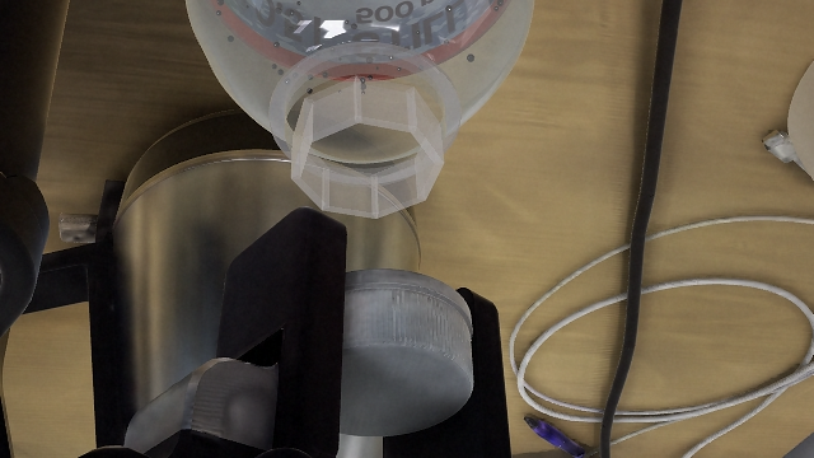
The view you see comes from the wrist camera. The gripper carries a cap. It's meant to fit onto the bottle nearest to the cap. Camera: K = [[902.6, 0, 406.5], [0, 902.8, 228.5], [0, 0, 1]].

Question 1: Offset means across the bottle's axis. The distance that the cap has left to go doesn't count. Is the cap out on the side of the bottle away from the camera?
Yes

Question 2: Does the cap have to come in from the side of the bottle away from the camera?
Yes

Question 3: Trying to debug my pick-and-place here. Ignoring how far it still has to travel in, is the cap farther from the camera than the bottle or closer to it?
Farther
